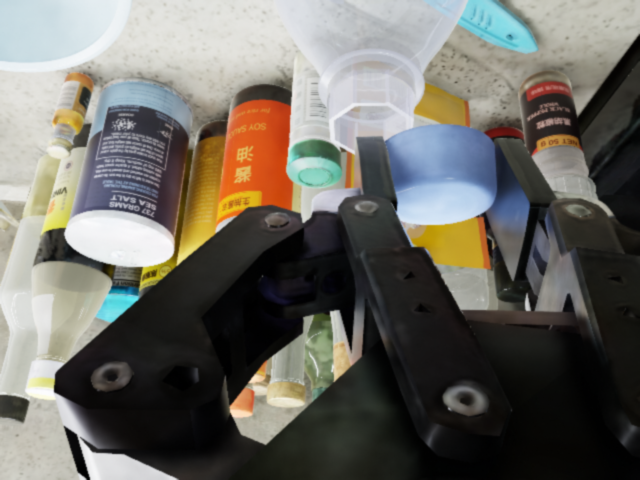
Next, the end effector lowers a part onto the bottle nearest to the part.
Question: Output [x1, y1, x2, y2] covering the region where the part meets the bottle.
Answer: [220, 0, 590, 370]
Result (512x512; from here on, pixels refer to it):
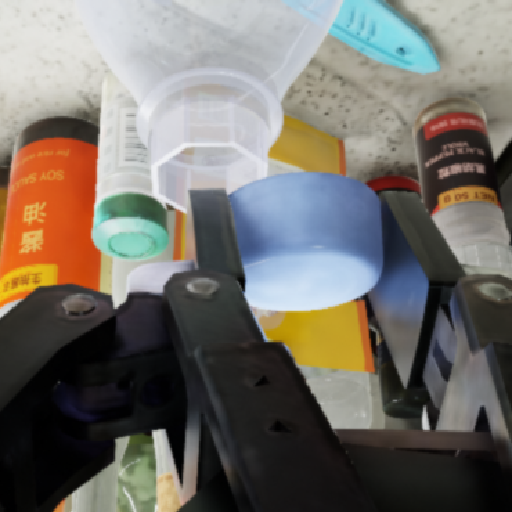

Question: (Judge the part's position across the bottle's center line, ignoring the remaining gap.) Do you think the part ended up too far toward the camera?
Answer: Yes

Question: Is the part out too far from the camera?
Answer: No

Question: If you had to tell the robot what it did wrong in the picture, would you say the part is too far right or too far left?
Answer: I'd say it's too far right.

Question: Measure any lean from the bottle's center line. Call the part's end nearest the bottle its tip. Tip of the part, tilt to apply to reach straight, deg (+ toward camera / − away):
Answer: -7°

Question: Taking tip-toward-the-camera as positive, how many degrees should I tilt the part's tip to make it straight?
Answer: -7 degrees

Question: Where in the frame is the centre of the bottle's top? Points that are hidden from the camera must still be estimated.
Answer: (208, 180)

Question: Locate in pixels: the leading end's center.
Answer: (296, 213)

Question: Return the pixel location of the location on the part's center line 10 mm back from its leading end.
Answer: (299, 259)

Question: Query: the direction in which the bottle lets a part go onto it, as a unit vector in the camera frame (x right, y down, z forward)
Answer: [0.03, -0.88, 0.47]

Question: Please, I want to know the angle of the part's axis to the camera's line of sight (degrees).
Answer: 62°

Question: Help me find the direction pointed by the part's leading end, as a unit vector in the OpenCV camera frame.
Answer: [0.01, -0.93, 0.36]

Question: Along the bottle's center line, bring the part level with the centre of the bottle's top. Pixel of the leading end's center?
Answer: (292, 152)

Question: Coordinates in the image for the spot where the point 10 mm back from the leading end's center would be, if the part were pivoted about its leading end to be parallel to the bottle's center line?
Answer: (299, 255)
